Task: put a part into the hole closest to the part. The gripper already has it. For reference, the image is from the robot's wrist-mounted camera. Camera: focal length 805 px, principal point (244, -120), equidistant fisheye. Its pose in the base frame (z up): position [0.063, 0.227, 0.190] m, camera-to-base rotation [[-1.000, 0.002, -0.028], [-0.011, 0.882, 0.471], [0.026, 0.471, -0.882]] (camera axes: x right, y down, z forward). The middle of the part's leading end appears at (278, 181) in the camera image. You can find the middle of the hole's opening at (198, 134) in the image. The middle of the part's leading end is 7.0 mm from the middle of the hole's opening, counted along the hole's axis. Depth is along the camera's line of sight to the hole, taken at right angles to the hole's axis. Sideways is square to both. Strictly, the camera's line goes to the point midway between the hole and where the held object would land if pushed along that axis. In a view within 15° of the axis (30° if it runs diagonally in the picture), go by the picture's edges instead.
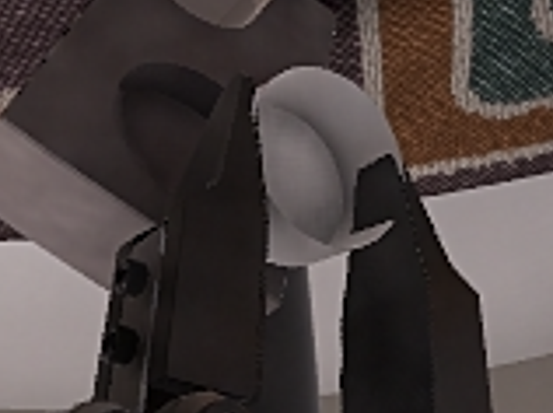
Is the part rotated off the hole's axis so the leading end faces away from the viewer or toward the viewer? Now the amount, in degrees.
15° away

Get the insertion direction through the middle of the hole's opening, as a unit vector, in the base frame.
[0.56, 0.83, 0.00]

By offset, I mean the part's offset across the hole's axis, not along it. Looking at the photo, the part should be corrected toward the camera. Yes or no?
No

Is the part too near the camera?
Yes

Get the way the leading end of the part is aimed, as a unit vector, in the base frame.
[0.54, 0.78, -0.31]
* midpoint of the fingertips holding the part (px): (310, 111)
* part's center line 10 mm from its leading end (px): (312, 164)
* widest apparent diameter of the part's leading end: 177 px
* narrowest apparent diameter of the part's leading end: 137 px
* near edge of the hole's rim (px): (149, 174)
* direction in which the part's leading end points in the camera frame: [-0.56, 0.55, 0.63]
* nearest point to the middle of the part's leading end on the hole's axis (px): (218, 112)
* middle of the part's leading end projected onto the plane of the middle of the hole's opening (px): (255, 202)
